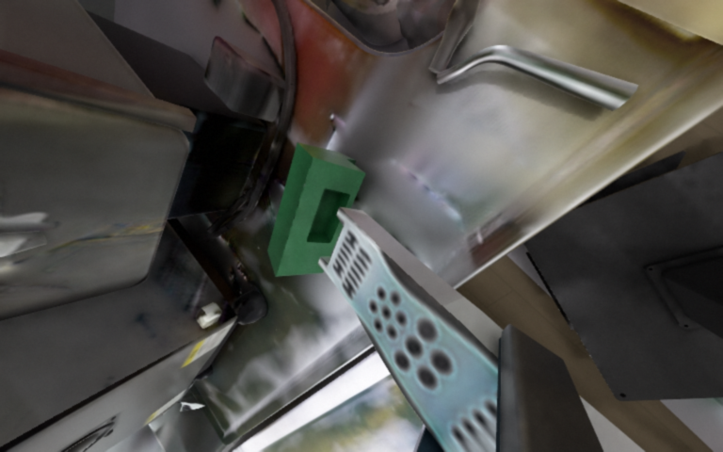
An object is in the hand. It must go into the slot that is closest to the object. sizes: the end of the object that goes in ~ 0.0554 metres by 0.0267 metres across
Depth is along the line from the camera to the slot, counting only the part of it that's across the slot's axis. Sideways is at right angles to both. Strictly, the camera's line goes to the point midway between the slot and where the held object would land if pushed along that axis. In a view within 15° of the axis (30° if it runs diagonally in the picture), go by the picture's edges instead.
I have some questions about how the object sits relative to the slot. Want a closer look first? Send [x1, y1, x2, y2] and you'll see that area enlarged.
[220, 52, 620, 452]
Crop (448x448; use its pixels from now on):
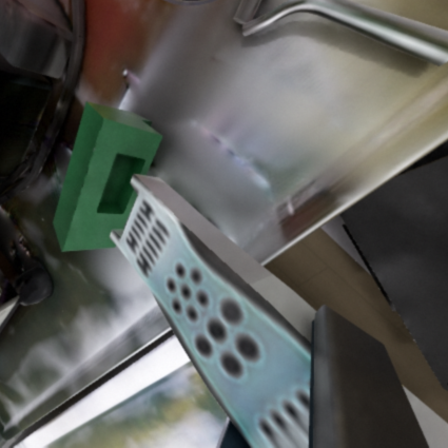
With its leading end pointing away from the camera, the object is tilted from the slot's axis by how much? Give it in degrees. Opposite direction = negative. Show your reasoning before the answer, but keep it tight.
If it were straight, the object would be seen about 46° from end-on
It's seen about 49° from end-on
Its rear end leans 49 - 46 = 3° away from the camera, so its leading end points toward the camera
Answer: -3
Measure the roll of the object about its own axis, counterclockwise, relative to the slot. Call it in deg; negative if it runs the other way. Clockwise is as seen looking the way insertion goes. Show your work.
Across its leading end, its midline runs from [121, 236] to [146, 175]
Matched to the slot, that would run from [121, 236] to [146, 175]
So it's rolled about 0°
Answer: 0
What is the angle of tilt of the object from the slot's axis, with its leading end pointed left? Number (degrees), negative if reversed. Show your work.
Leading end at [133, 207]
50 mm back along its center line: [174, 253]
If it were straight, that would be at [168, 255]
The difference has a component of 6.0 px right
At about 1.65 px/mm, that's 6.0 / 1.65 = 3.6 mm
Its rear end leans asin(3.6 / 50) = 4° that way, so its leading end points left
Answer: 4
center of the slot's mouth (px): [120, 186]
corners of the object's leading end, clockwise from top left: [132, 173], [160, 176], [134, 234], [107, 237]
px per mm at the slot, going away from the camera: 0.9
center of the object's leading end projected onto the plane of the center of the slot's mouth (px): [119, 188]
